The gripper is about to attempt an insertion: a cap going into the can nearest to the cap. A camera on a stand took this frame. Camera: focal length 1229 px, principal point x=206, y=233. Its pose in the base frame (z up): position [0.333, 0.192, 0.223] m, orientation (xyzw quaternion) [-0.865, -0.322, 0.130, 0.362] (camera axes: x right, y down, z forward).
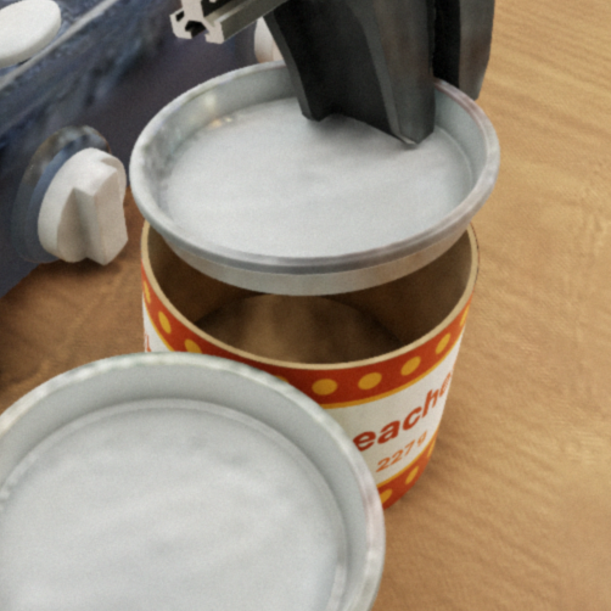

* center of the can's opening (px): x=308, y=241
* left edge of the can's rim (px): x=148, y=226
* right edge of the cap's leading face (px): x=479, y=188
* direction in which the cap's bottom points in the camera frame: [0.10, 0.78, 0.61]
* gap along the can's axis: 14.5 mm
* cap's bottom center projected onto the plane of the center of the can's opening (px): x=308, y=245

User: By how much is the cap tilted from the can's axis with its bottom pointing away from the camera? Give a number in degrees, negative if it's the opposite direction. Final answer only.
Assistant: -6

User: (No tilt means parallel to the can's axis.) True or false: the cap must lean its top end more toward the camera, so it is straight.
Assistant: True

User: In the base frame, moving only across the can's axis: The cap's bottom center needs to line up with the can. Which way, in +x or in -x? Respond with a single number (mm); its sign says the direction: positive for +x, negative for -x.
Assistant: -0.6

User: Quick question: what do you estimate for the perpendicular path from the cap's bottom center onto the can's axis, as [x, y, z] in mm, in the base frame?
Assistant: [-0.6, 0.9, 0.0]

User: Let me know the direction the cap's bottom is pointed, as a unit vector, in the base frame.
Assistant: [0.16, -0.02, -0.99]

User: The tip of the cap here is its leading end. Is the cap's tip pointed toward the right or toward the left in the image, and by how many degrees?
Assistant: Toward the right, 7°

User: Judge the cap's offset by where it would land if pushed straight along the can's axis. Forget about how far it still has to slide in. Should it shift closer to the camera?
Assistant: No

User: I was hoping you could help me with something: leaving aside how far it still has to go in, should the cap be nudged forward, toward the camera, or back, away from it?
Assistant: back
